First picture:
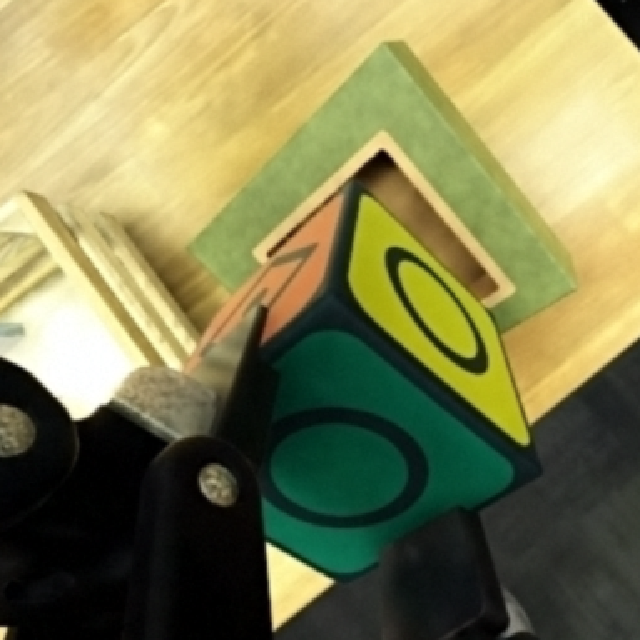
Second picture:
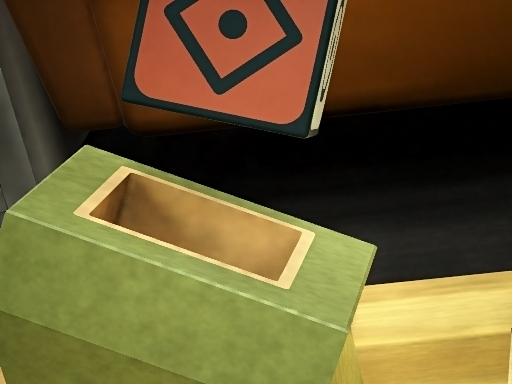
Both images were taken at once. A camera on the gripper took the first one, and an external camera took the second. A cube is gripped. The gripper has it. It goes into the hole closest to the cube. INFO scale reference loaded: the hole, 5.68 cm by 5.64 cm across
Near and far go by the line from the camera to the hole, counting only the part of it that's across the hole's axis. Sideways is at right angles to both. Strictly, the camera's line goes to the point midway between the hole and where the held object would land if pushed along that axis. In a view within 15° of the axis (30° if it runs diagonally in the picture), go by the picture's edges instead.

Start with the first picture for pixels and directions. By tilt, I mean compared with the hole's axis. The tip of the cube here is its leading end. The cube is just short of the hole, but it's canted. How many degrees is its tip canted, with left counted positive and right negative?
+13°
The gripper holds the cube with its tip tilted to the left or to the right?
The tip is tilted to the left.
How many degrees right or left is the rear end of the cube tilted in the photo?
13° right.
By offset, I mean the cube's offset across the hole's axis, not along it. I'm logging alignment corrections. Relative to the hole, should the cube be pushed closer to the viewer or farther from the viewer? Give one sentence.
It should be pushed farther from the viewer.
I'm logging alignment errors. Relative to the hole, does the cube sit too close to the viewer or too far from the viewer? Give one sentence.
It sits too close to the viewer.
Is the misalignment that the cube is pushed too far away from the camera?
No
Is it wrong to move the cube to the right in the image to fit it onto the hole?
Yes
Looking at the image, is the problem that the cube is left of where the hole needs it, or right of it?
It's right of it.
